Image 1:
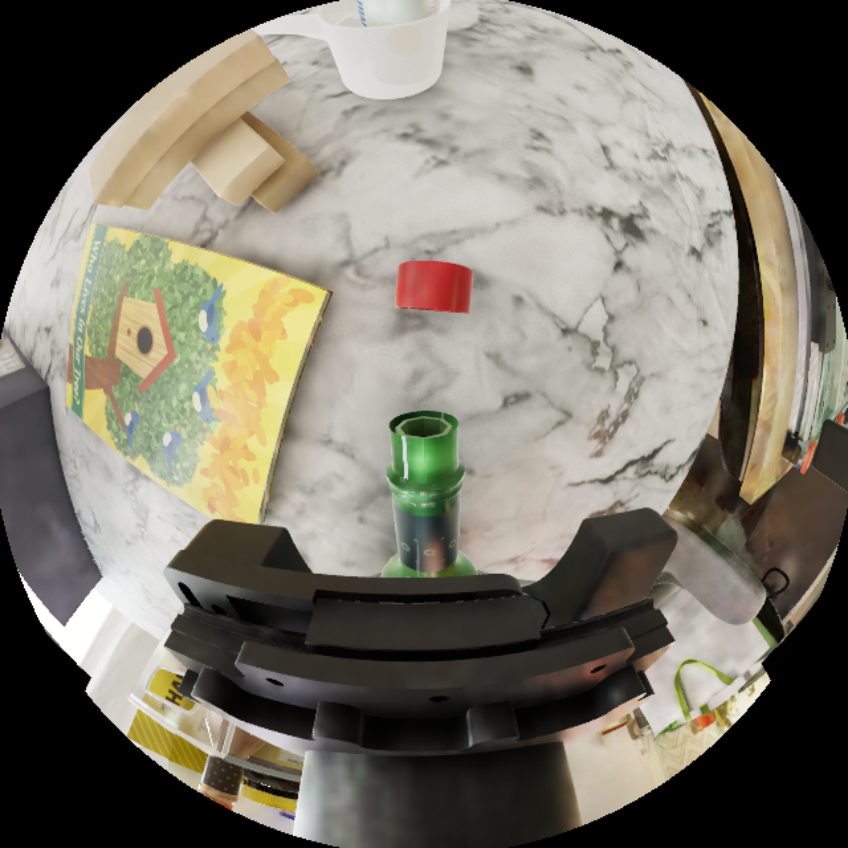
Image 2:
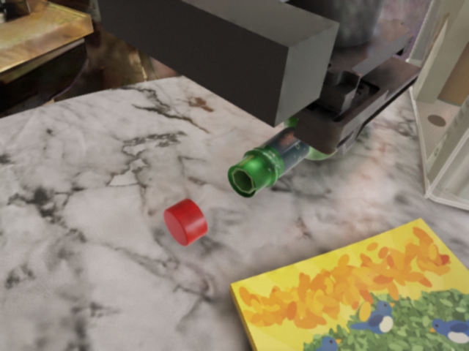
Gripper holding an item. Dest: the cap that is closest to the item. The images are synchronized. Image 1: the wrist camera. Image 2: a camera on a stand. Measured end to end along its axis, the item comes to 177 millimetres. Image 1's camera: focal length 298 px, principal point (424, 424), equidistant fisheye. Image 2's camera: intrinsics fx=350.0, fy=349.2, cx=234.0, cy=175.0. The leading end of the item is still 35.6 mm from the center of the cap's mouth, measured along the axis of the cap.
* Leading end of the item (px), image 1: (423, 423)
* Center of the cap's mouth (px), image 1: (432, 309)
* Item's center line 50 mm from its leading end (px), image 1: (427, 536)
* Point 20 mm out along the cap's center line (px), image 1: (427, 371)
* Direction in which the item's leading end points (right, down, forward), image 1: [-0.03, -0.92, -0.39]
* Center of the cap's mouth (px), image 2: (194, 216)
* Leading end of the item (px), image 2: (241, 181)
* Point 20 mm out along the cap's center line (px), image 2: (221, 200)
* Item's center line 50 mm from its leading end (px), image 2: (287, 148)
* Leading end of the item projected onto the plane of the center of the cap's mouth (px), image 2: (194, 209)
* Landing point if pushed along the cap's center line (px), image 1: (433, 309)

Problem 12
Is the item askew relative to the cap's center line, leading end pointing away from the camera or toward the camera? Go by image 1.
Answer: Toward

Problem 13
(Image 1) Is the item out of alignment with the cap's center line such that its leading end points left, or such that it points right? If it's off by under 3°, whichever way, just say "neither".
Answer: Left

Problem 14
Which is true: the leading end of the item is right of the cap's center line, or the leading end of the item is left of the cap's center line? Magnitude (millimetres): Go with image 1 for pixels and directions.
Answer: 0 mm

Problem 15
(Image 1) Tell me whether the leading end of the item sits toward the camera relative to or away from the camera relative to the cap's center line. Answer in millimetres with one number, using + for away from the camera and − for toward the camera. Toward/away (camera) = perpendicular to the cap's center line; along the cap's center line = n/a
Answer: -6

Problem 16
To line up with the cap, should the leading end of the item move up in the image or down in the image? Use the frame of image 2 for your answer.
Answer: Down
